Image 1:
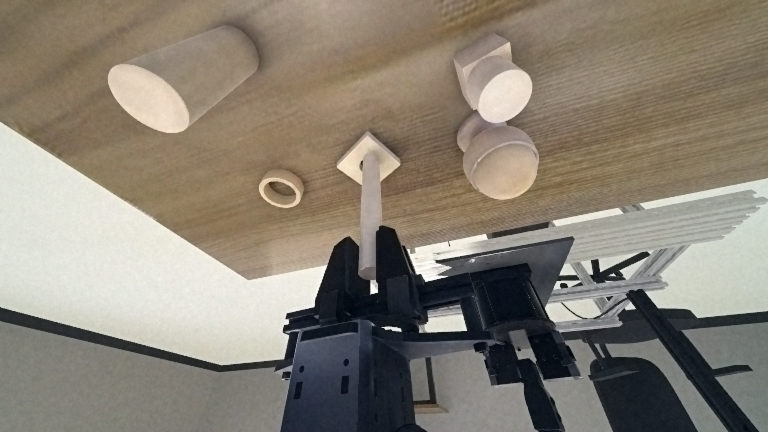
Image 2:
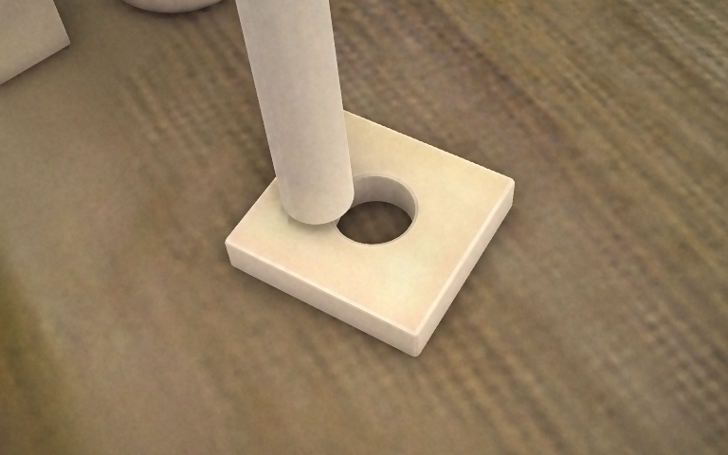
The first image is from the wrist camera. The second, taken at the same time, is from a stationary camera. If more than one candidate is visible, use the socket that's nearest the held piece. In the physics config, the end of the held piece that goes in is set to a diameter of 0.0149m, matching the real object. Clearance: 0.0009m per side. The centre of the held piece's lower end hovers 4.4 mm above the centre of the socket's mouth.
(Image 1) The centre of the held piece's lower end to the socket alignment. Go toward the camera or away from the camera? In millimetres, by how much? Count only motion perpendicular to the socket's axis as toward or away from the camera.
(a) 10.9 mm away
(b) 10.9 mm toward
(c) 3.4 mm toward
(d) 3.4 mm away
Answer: a

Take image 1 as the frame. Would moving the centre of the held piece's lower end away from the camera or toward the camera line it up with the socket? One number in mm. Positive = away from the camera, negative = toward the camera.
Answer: 10.9

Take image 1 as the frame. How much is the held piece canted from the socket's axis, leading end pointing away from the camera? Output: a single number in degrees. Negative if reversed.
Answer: 0.3

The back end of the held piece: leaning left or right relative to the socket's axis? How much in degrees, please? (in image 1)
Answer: 1.4° right
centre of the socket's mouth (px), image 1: [368, 166]
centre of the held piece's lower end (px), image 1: [371, 159]
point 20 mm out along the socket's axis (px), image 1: [367, 179]
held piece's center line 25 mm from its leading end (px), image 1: [370, 176]
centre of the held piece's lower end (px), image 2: [317, 196]
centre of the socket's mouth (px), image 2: [373, 208]
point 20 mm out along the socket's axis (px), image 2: [368, 146]
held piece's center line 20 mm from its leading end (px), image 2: [307, 129]
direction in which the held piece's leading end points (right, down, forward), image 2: [0.06, 0.59, 0.80]
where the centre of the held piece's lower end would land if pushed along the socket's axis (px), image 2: [319, 208]
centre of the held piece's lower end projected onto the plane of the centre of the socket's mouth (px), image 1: [371, 156]
